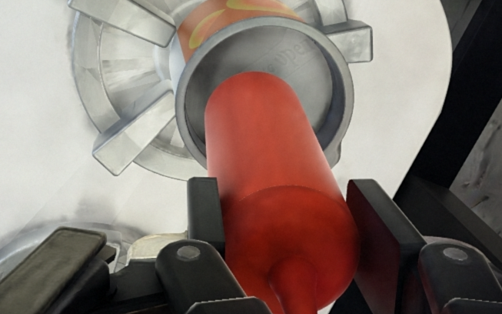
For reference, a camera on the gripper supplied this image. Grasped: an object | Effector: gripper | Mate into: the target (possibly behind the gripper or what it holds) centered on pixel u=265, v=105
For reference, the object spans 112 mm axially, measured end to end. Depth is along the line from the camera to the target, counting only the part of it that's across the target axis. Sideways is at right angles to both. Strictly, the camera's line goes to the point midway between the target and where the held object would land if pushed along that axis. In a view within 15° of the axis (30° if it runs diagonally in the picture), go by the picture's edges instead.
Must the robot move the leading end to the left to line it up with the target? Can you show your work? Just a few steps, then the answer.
Leading end at [252, 115], target at [265, 105]
Gap along the axis ≈ 6.3 mm
Pushed straight in, it lands at [249, 109]
Its miss has a component of 16.0 px to the left
Scale that way ≈ 2.76 px/mm
Offset = 16.0 / 2.76 = 5.8 mm
=> No
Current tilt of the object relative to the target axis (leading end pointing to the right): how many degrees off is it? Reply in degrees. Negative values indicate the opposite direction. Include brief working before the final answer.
Leading end at [252, 115]
50 mm back along its center line: [269, 183]
If it were straight, that would be at [287, 178]
The difference has a component of 18.3 px to the left
At about 3.53 px/mm, that's 18.3 / 3.53 = 5.2 mm
Its rear end leans asin(5.2 / 50) = 6° that way, so its leading end points to the right
=> 6
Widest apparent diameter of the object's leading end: 96 px
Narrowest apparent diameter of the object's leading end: 88 px
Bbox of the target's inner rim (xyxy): [186, 26, 343, 177]
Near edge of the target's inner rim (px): [225, 38]
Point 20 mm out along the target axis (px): [278, 125]
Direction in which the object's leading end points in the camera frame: [0.02, -0.32, 0.95]
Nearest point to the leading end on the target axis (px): [269, 111]
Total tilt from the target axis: 6 degrees
